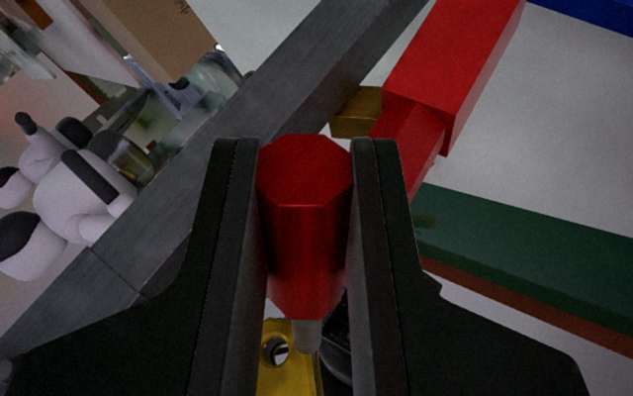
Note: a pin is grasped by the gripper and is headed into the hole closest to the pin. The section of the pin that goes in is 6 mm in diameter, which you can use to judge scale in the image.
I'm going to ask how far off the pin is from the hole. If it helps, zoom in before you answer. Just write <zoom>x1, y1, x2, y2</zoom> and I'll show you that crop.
<zoom>240, 236, 400, 396</zoom>
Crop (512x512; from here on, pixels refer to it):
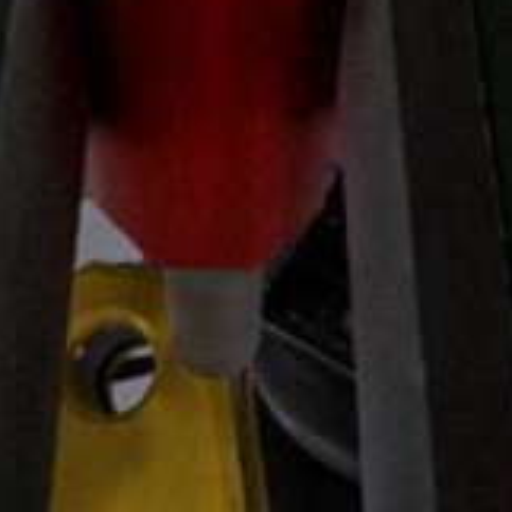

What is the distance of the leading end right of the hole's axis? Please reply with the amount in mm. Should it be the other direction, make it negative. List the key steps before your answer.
Leading end at (215, 348), hole at (107, 365)
Gap along the axis ≈ 2.7 mm
Pushed straight in, it lands at (221, 354)
Its miss has a component of 113.1 px right
Scale that way ≈ 14.15 px/mm
Offset = 113.1 / 14.15 = 8.0 mm
So: 8.0

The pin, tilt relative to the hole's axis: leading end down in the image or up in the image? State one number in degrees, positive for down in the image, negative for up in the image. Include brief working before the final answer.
Leading end at (215, 348)
30 mm back along its center line: (209, 128)
If it were straight, that would be at (121, 253)
The difference has a component of 127.2 px up in the image
At about 19.71 px/mm, that's 127.2 / 19.71 = 6.5 mm
Its rear end leans asin(6.5 / 30) = 13° that way, so its leading end points down in the image
So: 13

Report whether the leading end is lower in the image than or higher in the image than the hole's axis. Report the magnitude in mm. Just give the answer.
Higher, 0.6 mm

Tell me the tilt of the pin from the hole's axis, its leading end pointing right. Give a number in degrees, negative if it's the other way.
-8

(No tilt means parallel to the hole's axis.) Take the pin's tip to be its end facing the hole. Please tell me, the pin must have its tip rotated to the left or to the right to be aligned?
To the right.

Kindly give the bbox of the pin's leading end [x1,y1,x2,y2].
[175, 310, 254, 388]

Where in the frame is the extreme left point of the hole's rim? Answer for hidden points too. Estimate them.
(62, 366)

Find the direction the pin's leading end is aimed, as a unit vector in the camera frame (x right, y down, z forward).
[-0.01, 0.64, 0.77]

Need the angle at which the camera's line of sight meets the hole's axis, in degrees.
15°
